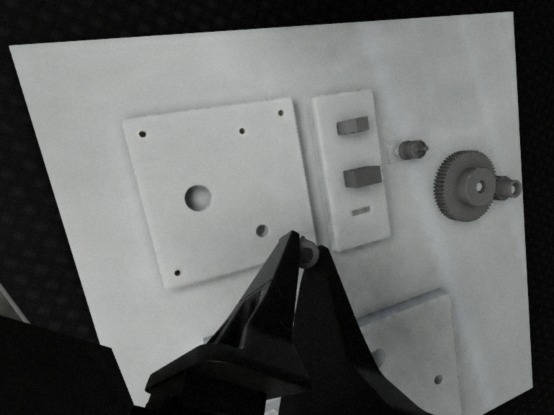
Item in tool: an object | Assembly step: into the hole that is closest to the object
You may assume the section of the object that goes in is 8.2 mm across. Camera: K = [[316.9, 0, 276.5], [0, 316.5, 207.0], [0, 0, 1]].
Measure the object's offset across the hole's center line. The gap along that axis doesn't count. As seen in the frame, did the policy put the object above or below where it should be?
Above
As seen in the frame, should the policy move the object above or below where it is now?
Below
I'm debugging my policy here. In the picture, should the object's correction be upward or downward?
Downward
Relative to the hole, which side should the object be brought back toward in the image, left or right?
Right
